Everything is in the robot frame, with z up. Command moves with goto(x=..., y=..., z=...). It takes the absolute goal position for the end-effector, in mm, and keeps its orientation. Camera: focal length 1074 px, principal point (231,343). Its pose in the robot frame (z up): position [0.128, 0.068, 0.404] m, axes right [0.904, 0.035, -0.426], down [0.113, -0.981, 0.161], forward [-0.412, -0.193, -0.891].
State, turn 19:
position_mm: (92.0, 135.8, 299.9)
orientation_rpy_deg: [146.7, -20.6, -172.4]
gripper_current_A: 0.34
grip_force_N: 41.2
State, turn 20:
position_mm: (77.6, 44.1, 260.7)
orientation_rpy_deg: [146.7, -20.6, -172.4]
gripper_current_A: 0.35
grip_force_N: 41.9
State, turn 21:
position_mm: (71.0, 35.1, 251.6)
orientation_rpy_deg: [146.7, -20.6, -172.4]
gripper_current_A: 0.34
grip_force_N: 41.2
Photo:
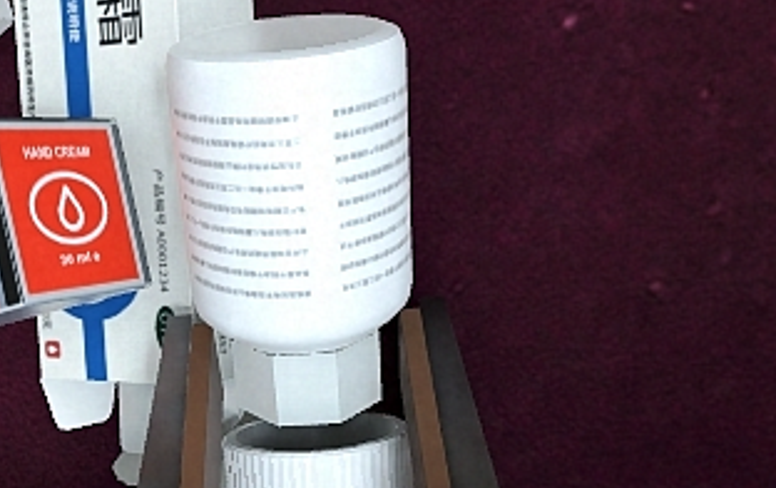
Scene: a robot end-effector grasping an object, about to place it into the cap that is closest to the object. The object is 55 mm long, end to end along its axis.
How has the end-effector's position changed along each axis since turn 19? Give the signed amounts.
(-21.0, -100.7, -48.3)

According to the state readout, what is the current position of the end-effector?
(71.0, 35.1, 251.6)
